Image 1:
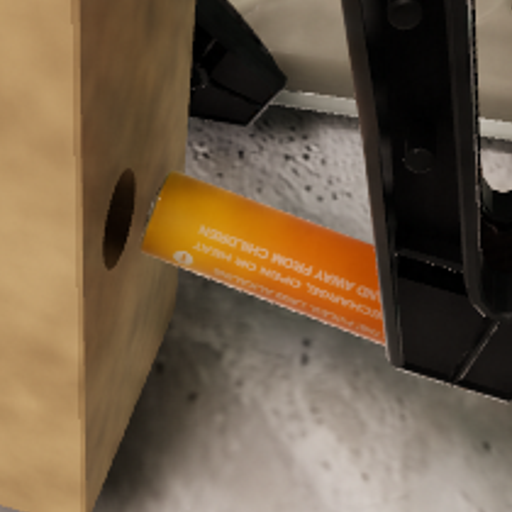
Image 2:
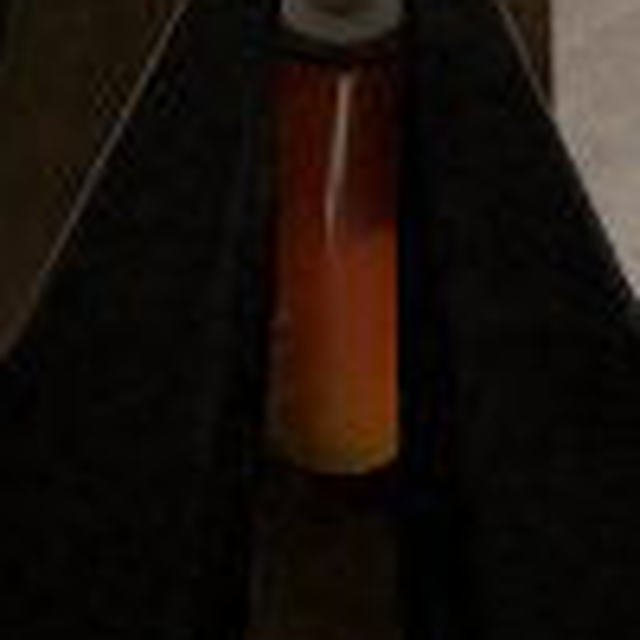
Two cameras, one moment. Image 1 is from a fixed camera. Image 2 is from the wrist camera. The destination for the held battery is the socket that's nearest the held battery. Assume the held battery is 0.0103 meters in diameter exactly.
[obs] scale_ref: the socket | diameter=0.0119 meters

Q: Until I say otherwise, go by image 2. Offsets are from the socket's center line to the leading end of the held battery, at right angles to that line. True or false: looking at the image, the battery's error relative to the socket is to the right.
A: False
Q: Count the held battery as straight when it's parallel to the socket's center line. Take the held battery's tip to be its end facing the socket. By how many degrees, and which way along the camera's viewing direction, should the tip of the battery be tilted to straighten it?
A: 12.8° away from the camera
